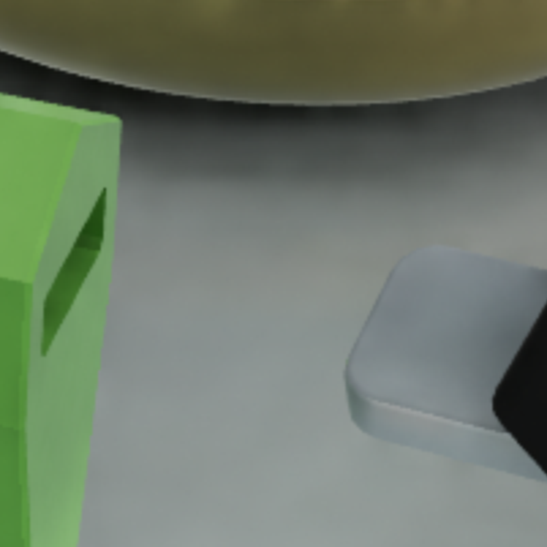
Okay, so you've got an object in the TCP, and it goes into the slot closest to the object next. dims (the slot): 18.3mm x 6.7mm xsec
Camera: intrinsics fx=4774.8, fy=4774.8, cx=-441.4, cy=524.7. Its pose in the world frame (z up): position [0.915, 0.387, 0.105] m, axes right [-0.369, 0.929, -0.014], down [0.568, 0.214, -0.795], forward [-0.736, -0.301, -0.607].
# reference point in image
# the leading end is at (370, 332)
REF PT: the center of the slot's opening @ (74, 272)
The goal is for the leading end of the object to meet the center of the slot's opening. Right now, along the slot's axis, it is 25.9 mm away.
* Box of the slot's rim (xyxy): [40, 183, 106, 363]
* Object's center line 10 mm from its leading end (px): (483, 360)
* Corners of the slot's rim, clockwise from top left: (106, 183), (102, 246), (40, 363), (44, 299)
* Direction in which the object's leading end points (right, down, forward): [-0.87, -0.25, 0.42]
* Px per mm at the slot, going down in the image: 11.7
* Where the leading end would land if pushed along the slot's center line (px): (73, 271)
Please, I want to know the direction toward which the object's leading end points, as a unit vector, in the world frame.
[-0.13, -0.99, -0.05]
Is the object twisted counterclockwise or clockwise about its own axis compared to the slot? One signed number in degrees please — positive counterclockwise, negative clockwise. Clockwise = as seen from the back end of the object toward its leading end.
17
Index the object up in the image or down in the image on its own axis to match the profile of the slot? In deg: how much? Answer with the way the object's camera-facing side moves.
Up, 17°
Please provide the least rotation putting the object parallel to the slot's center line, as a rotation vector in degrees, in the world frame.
[-3, 0, 8]
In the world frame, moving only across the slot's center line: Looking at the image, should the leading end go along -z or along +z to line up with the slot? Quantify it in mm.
-z, 0.2 mm
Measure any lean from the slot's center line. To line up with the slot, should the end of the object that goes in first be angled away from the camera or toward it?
toward
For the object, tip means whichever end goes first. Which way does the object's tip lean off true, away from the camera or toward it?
Away
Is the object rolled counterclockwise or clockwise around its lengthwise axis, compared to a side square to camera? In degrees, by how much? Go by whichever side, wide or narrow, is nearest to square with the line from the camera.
Clockwise, 36°
